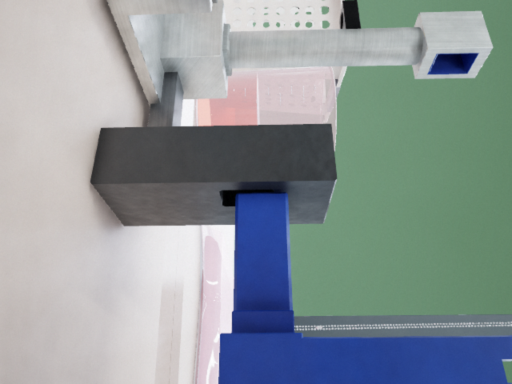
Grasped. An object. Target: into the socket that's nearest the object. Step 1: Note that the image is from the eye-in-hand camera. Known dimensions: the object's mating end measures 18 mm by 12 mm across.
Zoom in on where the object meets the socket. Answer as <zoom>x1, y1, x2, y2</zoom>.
<zoom>110, 124, 370, 384</zoom>
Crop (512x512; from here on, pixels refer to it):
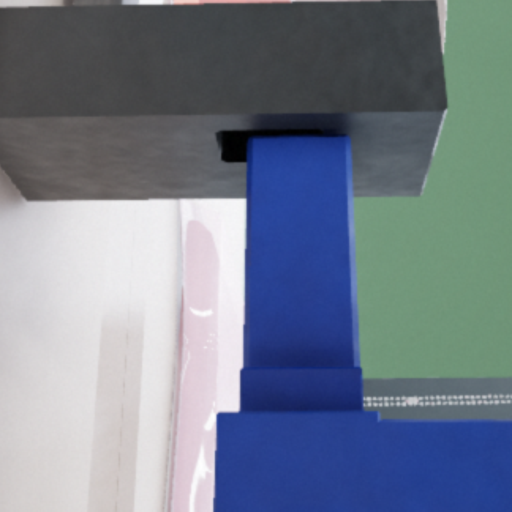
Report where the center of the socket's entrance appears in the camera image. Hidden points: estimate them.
(271, 146)
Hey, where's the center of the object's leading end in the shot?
(299, 147)
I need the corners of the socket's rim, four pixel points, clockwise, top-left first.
(214, 130), (324, 128), (323, 161), (221, 162)
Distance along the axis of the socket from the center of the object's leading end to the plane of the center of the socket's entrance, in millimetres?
1.2 mm
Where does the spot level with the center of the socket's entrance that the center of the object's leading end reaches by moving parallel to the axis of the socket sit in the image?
(299, 141)
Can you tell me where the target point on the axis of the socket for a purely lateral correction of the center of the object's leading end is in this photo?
(270, 152)
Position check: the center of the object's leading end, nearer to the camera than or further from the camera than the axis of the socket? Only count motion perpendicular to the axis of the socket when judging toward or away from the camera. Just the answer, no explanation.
nearer
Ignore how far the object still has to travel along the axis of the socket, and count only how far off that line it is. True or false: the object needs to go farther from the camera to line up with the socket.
True
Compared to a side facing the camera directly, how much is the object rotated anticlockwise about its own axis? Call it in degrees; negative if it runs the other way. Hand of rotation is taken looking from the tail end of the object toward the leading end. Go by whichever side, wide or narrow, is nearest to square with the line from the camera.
1
